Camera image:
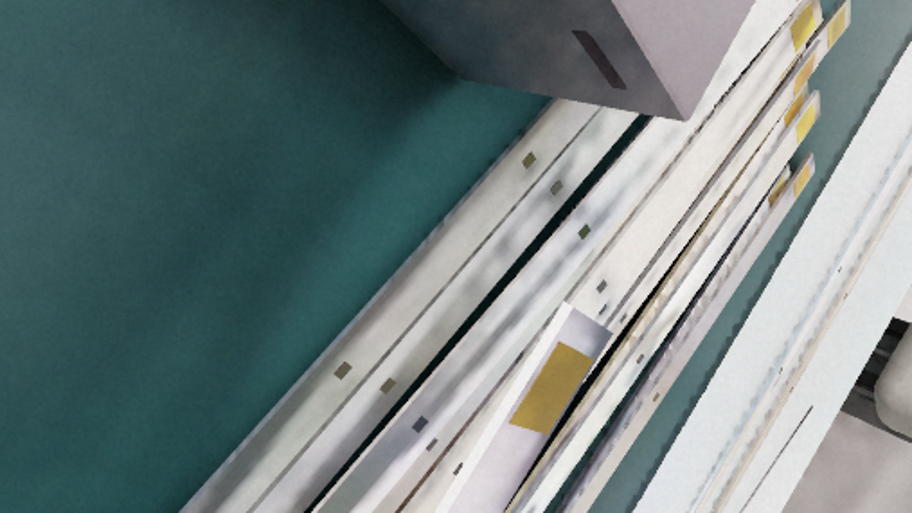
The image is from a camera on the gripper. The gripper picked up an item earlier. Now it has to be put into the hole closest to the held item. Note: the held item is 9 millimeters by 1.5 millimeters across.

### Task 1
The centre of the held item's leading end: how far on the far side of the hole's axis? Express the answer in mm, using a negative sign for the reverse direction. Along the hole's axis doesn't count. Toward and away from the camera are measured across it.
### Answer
-3.8
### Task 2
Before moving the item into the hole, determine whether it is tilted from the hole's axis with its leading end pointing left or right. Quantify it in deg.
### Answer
Right, 2°
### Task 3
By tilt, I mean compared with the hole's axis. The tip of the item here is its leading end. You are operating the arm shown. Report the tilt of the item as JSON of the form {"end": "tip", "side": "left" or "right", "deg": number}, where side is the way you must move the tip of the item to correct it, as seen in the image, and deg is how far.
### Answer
{"end": "tip", "side": "left", "deg": 2}
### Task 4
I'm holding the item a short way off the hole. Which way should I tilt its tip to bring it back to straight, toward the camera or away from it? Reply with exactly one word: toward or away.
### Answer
away
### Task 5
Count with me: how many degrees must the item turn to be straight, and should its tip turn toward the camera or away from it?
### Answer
2 degrees, away from the camera.
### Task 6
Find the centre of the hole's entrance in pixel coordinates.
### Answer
(601, 61)
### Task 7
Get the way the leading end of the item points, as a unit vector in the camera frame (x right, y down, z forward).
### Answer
[0.52, -0.85, -0.03]
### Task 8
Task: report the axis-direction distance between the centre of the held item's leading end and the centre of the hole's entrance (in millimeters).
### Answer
25.4 mm
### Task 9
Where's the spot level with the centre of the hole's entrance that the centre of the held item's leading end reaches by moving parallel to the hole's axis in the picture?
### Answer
(709, 102)
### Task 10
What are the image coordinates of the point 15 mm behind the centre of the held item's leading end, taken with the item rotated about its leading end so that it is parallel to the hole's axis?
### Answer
(519, 445)
